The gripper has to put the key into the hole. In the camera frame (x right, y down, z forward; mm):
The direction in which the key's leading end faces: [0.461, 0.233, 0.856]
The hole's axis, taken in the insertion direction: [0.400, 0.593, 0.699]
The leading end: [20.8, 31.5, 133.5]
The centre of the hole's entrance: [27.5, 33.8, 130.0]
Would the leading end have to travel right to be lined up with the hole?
yes
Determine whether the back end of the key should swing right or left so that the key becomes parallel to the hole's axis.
right
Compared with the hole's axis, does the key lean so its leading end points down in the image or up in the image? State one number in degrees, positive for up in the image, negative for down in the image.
22
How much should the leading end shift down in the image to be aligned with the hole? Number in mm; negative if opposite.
4.0
